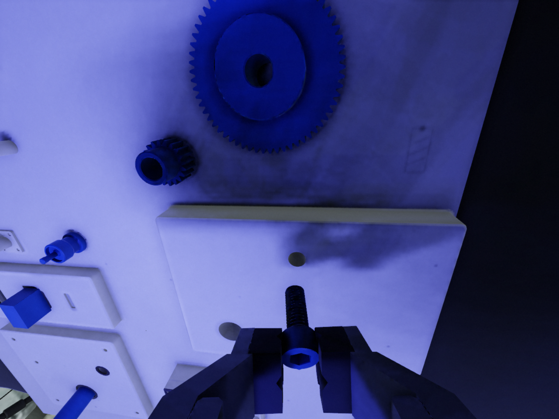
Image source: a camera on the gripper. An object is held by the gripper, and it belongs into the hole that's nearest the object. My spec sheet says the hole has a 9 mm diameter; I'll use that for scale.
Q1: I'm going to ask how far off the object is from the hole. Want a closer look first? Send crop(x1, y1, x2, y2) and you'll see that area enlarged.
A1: crop(210, 240, 360, 390)
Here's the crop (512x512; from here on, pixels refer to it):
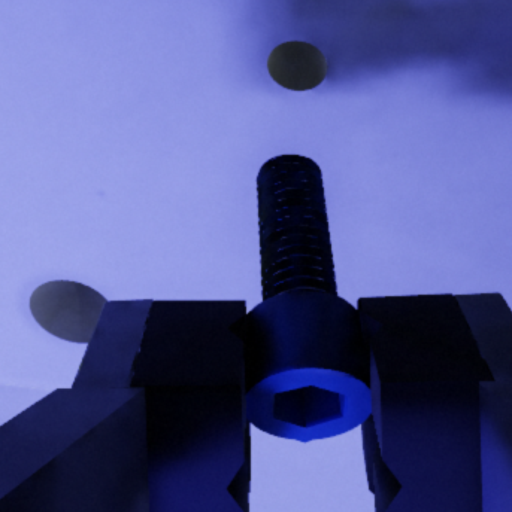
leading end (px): (288, 173)
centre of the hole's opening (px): (297, 66)
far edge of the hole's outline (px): (294, 90)
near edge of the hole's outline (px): (300, 42)
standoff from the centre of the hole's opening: 23 mm
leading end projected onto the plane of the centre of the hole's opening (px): (301, 67)
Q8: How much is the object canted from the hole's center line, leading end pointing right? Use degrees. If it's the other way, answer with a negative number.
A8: -9
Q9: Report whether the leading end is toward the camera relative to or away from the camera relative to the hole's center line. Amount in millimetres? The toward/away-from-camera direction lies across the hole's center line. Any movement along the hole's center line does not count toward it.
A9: 0 mm
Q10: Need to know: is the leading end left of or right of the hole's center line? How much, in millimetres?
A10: right, 1 mm
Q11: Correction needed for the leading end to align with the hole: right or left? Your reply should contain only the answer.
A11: left
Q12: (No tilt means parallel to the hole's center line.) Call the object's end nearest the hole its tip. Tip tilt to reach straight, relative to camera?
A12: 5° away from the camera.
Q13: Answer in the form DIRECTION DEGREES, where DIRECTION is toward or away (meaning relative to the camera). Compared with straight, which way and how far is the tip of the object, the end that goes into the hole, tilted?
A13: toward 5
